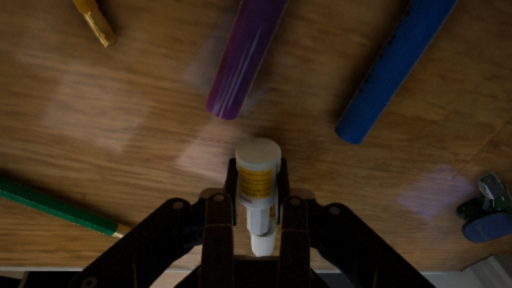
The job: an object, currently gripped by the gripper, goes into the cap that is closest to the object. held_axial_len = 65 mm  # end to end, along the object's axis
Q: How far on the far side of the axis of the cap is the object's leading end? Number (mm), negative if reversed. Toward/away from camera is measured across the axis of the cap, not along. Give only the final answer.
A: -7.0

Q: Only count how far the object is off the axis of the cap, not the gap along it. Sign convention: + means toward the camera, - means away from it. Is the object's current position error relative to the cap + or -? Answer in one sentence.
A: The error is +.

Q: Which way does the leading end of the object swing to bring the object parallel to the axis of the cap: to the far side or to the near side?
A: far side
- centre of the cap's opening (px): x=263, y=225
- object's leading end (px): x=258, y=226
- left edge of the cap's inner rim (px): x=251, y=224
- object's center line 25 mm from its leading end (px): x=258, y=200
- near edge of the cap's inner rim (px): x=263, y=235
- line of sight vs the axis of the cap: 35°
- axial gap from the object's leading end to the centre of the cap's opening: 8.5 mm
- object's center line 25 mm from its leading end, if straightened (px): x=258, y=203
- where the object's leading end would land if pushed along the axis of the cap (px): x=258, y=233
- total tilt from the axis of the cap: 5°
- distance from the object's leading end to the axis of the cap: 7.9 mm
